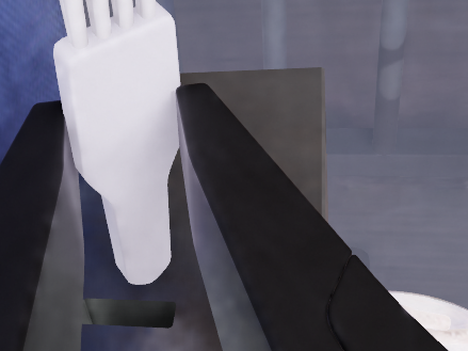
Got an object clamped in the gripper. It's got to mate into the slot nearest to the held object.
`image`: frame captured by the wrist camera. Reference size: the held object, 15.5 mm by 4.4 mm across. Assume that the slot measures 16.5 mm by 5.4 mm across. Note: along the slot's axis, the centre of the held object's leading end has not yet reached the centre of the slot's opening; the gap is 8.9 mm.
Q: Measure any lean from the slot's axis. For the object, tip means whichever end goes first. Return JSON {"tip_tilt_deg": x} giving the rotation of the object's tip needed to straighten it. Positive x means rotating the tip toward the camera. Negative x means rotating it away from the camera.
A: {"tip_tilt_deg": 7}

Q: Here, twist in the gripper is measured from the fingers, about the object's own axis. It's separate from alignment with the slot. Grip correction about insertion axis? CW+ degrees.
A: +26°

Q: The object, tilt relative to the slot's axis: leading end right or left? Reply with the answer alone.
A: left

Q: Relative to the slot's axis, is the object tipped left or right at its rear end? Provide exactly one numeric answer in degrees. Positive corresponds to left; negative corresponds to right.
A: -4

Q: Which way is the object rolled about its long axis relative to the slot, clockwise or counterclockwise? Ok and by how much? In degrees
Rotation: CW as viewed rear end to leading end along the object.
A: 40 degrees counterclockwise

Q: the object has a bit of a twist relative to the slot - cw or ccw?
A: ccw
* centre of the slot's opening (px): (126, 312)
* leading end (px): (145, 274)
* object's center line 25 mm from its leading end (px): (131, 169)
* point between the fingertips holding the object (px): (113, 122)
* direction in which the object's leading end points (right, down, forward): [0.11, 0.70, 0.71]
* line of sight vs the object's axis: 35 degrees
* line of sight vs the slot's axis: 40 degrees
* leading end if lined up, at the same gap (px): (116, 278)
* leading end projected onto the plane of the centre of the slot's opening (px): (154, 309)
